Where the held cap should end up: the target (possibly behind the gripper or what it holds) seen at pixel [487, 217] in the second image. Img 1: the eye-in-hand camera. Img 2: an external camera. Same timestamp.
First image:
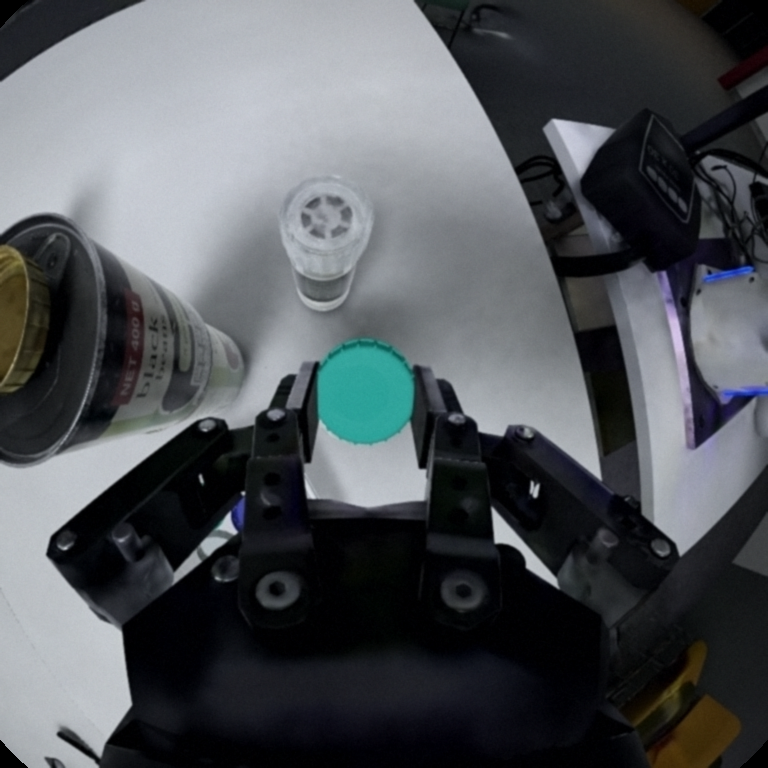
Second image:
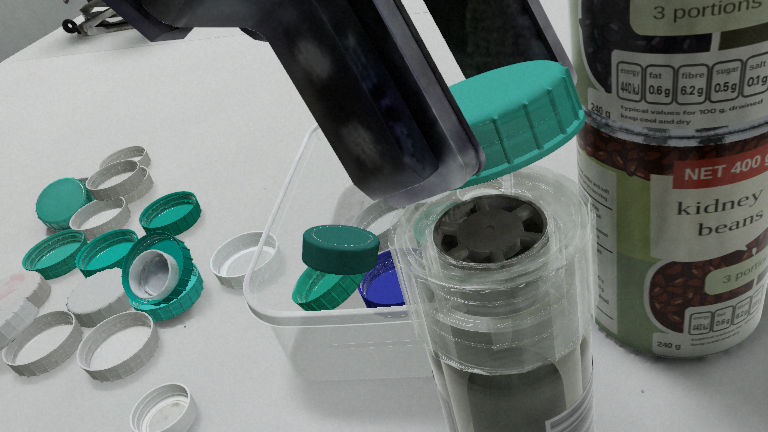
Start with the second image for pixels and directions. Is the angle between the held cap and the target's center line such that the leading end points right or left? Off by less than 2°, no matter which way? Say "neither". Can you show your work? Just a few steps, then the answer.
Leading end at (487, 147)
10 mm back along its center line: (471, 103)
If it were straight, that would be at (481, 104)
The difference has a component of 9.5 px left
At about 5.02 px/mm, that's 9.5 / 5.02 = 1.9 mm
Its tail end leans asin(1.9 / 10) = 11° that way, so its leading end points right
Answer: right
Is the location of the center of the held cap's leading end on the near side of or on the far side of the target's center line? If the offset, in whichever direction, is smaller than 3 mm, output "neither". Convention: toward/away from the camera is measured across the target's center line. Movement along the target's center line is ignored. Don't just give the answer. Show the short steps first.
Leading end at (487, 147), target at (487, 217)
Gap along the axis ≈ 19.0 mm
Pushed straight on, it lands at (497, 218)
Its miss has a component of 2.5 px to the near side
Scale that way ≈ 2.67 px/mm
Offset = 2.5 / 2.67 = 0.9 mm
Answer: neither
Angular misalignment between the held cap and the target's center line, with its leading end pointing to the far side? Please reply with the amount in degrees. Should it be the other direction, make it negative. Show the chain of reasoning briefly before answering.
If it were straight, the held cap would be seen about 59° from end-on
It's seen about 73° from end-on
Its tail end leans 73 - 59 = 14° to the far side, so its leading end points to the near side
Answer: -14
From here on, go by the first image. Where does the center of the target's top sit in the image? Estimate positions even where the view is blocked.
(360, 394)
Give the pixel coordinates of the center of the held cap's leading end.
(364, 389)
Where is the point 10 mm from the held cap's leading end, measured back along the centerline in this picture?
(364, 397)
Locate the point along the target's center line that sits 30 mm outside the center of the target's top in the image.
(369, 396)
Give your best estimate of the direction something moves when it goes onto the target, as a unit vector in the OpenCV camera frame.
[-0.17, 0.01, 0.99]
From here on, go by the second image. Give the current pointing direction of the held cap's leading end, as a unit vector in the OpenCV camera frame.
[0.38, 0.86, 0.33]
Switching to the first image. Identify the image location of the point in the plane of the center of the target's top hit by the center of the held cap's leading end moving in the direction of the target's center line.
(359, 389)
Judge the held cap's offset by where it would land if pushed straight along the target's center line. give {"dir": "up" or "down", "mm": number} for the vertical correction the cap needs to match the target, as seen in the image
{"dir": "down", "mm": 2.4}
